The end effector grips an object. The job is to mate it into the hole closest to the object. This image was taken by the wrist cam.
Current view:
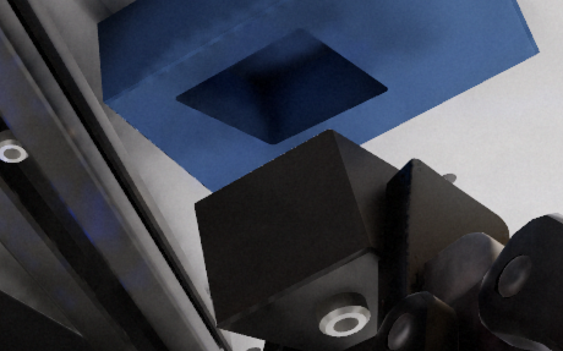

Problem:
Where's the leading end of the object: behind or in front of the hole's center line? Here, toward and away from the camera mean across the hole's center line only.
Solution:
In front

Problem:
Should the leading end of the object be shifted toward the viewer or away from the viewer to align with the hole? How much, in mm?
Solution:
Away, 0.8 mm

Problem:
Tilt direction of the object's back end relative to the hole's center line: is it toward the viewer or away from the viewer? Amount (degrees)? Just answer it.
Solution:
Toward, 1.2°

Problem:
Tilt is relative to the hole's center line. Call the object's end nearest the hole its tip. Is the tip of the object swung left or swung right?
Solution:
It's swung left.

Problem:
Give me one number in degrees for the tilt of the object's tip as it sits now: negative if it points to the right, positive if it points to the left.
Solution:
+1.7°

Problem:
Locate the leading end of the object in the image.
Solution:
(310, 191)

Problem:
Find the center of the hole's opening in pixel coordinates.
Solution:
(285, 93)

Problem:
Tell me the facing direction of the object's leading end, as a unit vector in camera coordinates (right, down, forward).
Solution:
[-0.26, -0.76, 0.60]

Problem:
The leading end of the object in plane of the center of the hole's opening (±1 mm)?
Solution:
No

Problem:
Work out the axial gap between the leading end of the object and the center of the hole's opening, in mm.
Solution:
24.6 mm

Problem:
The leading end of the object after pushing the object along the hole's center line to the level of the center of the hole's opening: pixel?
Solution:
(285, 90)

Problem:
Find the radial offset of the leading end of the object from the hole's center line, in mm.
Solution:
0.8 mm
